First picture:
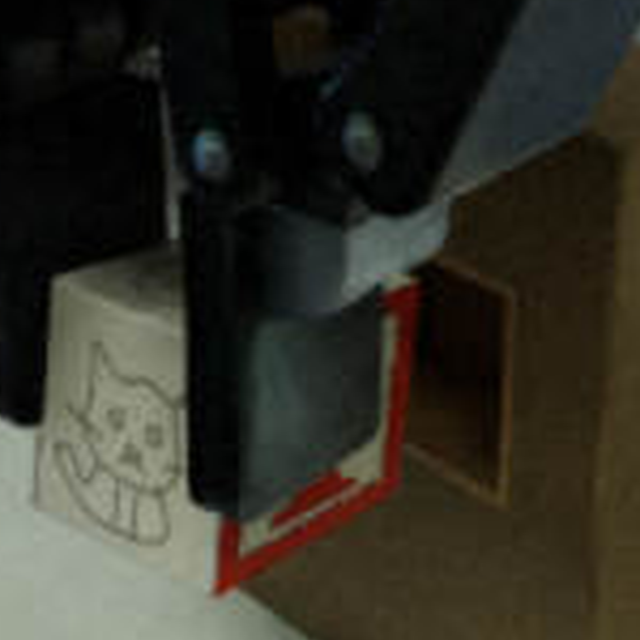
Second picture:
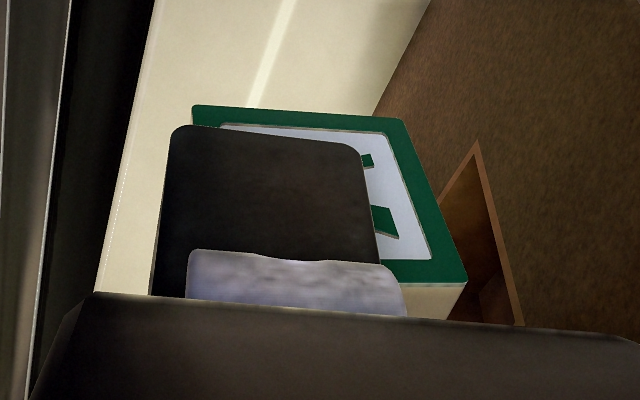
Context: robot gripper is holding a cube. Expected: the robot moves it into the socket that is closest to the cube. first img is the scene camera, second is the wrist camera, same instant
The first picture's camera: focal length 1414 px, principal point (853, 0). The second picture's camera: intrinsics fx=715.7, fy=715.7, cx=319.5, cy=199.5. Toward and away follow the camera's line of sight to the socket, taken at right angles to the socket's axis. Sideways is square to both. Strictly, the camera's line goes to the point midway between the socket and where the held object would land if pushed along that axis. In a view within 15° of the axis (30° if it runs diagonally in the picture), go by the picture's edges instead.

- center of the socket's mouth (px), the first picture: (418, 353)
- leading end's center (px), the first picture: (321, 350)
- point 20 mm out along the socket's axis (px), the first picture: (294, 422)
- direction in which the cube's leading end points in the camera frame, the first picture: [0.40, -0.10, 0.91]
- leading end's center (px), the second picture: (398, 266)
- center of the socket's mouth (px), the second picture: (441, 294)
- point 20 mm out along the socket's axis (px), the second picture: (317, 267)
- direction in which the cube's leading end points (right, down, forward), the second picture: [0.96, 0.03, 0.28]
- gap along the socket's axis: 10.4 mm
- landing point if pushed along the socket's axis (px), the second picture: (464, 281)
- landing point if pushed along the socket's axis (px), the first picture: (384, 318)

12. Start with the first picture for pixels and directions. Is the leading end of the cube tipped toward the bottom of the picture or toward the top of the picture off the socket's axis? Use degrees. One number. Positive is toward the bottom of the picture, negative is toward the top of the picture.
3

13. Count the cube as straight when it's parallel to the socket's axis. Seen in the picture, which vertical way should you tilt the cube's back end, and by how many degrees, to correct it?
Down, 3°

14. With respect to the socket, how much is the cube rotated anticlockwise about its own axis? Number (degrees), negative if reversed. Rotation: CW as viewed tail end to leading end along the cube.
2

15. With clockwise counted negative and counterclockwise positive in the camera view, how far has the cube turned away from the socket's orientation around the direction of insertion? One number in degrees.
+2°

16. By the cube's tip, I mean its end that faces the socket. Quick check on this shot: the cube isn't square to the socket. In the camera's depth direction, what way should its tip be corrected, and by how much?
Toward the camera, 11°

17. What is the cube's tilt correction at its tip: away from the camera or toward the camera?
The tip needs 11° toward the camera.

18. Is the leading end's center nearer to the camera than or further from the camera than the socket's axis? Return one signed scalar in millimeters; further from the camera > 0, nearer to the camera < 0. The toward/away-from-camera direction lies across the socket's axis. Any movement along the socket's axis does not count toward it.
3.4

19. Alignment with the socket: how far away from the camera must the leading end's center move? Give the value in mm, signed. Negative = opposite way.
-3.4

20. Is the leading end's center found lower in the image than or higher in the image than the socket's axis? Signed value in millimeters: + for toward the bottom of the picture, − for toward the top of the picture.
-6.4

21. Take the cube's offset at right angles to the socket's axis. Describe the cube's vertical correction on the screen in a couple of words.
Move it down

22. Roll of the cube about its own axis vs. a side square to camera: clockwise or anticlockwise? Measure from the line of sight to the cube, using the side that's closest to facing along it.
clockwise
